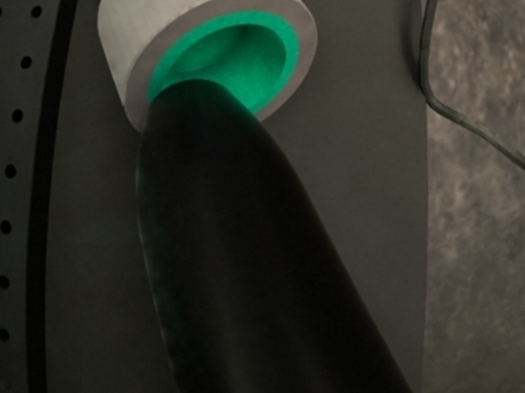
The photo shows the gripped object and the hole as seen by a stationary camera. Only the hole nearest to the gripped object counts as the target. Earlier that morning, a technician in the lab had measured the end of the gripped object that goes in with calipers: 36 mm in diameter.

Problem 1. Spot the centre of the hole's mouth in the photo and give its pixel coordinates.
x=226, y=77

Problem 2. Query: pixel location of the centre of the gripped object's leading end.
x=190, y=111

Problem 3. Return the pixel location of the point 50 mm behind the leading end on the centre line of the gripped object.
x=242, y=269

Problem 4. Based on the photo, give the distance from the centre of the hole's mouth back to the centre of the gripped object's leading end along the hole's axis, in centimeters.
0.40 cm

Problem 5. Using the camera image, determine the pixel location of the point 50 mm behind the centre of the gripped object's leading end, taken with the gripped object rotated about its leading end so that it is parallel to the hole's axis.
x=274, y=269

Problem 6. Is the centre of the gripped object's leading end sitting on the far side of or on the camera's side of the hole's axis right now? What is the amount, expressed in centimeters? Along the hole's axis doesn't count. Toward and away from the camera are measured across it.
far side, 0.04 cm

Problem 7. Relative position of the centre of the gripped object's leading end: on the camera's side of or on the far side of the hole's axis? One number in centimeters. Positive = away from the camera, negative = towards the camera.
0.04

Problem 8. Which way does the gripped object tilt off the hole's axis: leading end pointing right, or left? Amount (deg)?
right, 6 degrees

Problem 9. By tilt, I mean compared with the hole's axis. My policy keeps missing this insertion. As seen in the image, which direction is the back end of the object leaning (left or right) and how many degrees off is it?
Left, 6 degrees

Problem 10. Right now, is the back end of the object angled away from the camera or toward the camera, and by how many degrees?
Toward the camera, 10 degrees
